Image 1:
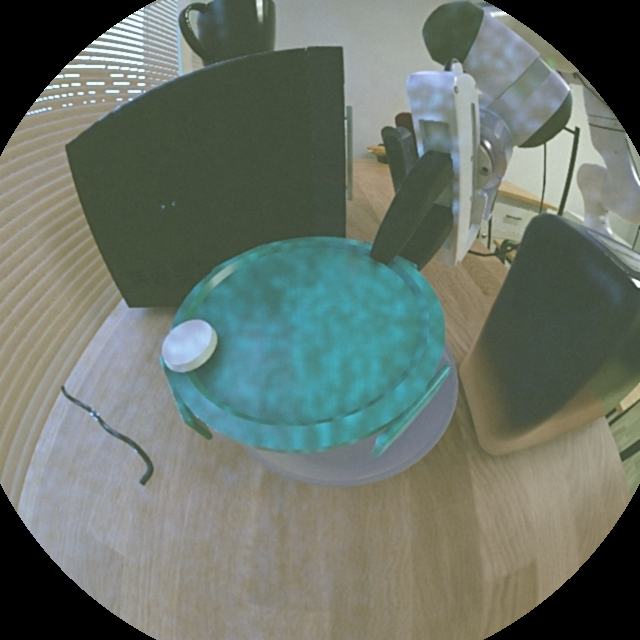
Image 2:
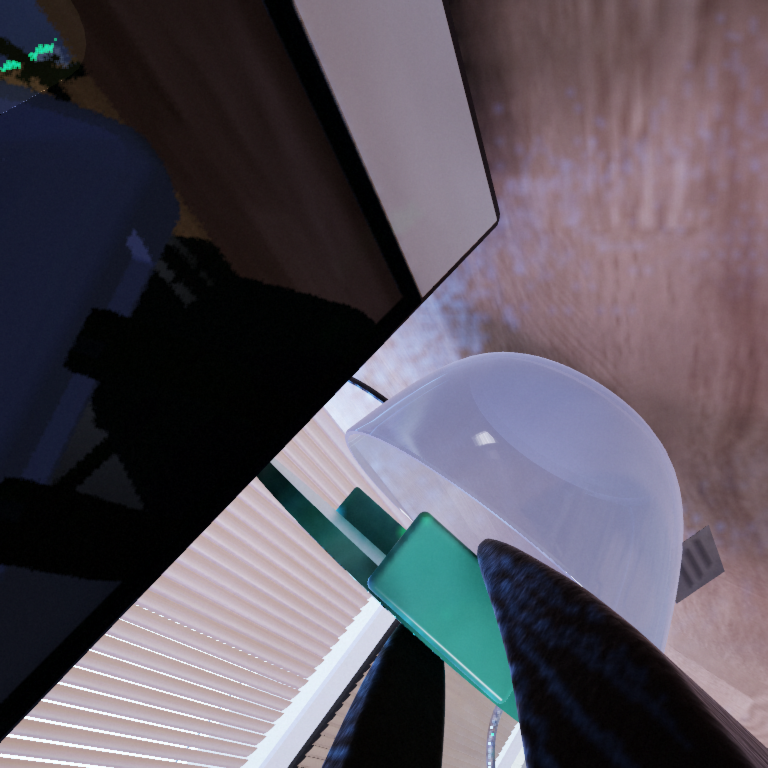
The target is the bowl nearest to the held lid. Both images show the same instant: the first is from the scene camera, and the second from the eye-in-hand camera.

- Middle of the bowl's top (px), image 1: (338, 357)
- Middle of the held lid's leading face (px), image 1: (304, 333)
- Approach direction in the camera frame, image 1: [0.04, 0.73, 0.68]
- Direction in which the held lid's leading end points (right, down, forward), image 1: [0.07, 0.70, 0.71]
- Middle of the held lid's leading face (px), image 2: (416, 527)
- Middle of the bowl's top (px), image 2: (470, 547)
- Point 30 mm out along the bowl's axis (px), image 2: (425, 610)
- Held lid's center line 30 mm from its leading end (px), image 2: (369, 588)
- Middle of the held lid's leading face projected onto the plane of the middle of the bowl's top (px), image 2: (428, 512)
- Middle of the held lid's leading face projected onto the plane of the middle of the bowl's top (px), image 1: (305, 343)
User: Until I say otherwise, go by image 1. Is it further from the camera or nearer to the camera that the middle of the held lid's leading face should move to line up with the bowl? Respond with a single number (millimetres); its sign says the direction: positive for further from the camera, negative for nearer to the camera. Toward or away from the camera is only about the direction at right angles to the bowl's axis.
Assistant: -12.1
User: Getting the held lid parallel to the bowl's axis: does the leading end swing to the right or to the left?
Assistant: Left
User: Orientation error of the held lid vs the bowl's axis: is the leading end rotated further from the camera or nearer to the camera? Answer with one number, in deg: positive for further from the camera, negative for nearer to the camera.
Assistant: 3
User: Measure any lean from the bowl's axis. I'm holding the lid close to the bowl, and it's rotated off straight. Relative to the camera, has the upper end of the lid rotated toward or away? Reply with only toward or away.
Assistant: toward
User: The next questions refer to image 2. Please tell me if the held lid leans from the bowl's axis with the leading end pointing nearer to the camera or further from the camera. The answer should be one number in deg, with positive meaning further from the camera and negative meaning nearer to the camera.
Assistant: -3
